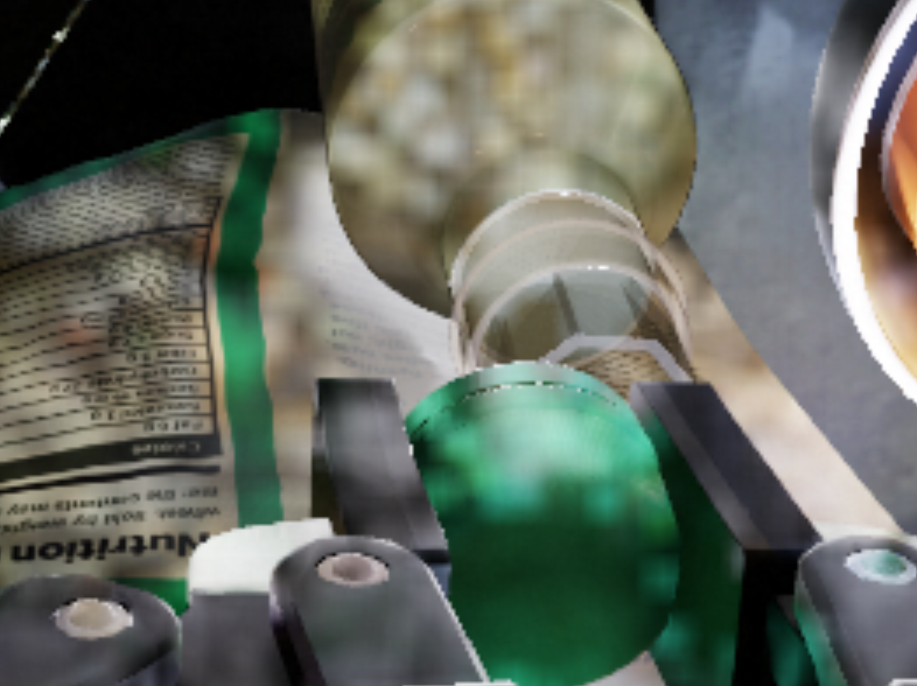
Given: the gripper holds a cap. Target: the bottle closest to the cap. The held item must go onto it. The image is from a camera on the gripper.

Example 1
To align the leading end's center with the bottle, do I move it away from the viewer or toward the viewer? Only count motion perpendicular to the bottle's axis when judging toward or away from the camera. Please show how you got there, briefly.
Leading end at (513, 471), bottle at (599, 422)
Gap along the axis ≈ 9.5 mm
Pushed straight on, it lands at (500, 418)
Its miss has a component of 30.4 px toward the viewer
Scale that way ≈ 8.55 px/mm
Offset = 30.4 / 8.55 = 3.6 mm
Answer: away
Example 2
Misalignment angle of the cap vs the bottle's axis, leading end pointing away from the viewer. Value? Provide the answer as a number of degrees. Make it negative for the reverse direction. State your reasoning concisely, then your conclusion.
Leading end at (513, 471)
10 mm back along its center line: (530, 539)
If it were straight, that would be at (527, 532)
The difference has a component of 7.8 px away from the viewer
At about 9.14 px/mm, that's 7.8 / 9.14 = 0.9 mm
Its back end leans asin(0.9 / 10) = 5° that way, so its leading end points toward the viewer
Answer: -5
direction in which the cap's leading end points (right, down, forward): [-0.06, -0.56, 0.83]
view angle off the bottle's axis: 33°
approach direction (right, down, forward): [-0.03, -0.49, 0.87]
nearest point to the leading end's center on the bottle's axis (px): (617, 475)
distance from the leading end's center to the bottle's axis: 9.9 mm
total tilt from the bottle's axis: 5°
